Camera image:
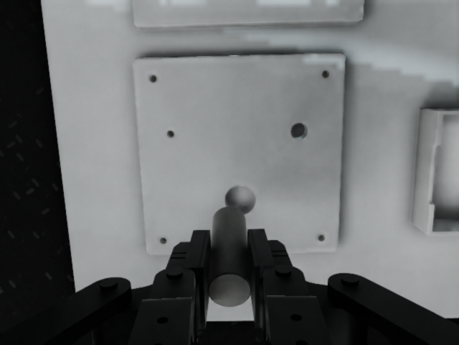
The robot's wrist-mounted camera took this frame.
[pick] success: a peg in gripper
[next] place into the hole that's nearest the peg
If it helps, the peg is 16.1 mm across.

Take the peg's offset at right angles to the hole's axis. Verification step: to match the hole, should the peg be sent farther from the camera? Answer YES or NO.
NO
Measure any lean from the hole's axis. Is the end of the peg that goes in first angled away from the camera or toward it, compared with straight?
toward
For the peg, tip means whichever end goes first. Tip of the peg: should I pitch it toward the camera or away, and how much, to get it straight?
Away, 12°
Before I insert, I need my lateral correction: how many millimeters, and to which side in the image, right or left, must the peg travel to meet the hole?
5.9 mm, right
